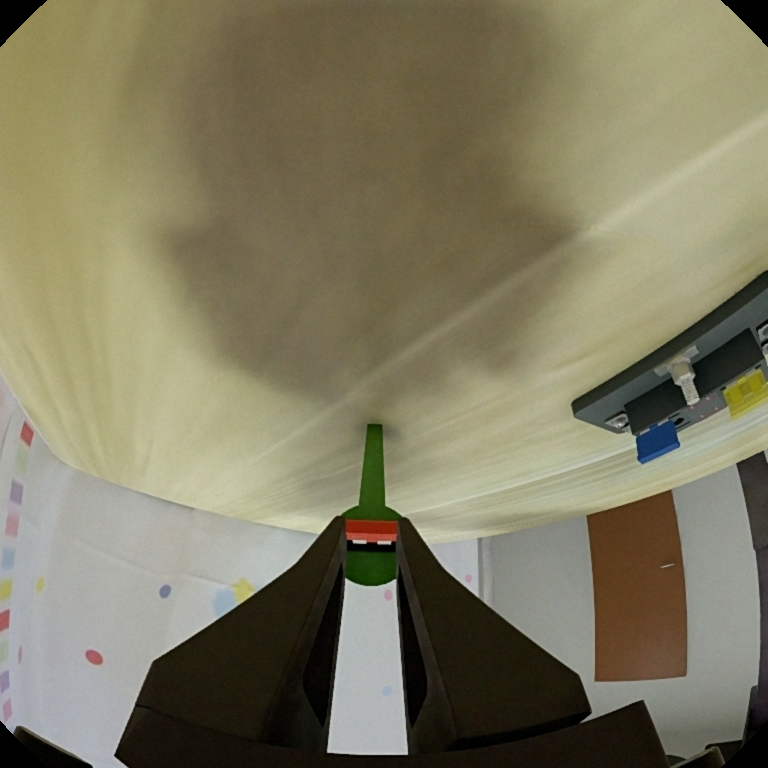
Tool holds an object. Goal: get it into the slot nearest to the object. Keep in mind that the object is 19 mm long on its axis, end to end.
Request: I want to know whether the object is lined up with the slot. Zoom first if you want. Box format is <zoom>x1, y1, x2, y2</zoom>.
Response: <zoom>310, 480, 410, 580</zoom>
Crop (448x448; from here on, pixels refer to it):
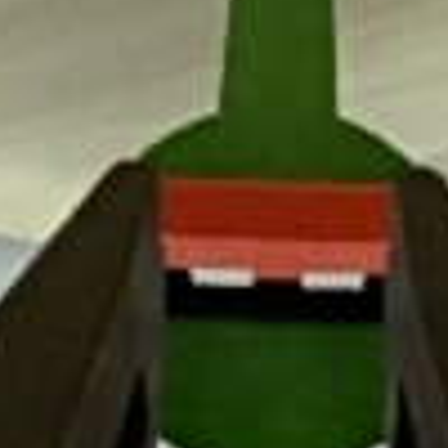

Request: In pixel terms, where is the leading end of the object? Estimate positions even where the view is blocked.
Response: (277, 283)

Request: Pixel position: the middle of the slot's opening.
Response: (272, 287)

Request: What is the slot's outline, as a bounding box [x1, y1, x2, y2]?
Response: [152, 249, 391, 323]

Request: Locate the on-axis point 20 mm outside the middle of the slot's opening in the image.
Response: (271, 261)

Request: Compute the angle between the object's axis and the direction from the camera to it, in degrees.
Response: 16

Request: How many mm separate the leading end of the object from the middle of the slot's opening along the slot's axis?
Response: Unclear when looking along the axis: roughly 0 to 11 mm. A side view would settle it.

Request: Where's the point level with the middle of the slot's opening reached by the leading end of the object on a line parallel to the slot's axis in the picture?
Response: (277, 290)

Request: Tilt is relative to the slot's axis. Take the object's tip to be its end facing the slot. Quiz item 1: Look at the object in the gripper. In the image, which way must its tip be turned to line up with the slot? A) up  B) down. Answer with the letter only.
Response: A

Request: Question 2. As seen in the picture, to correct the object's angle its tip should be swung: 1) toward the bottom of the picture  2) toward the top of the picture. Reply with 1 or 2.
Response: 2

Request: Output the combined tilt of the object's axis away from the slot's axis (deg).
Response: 10
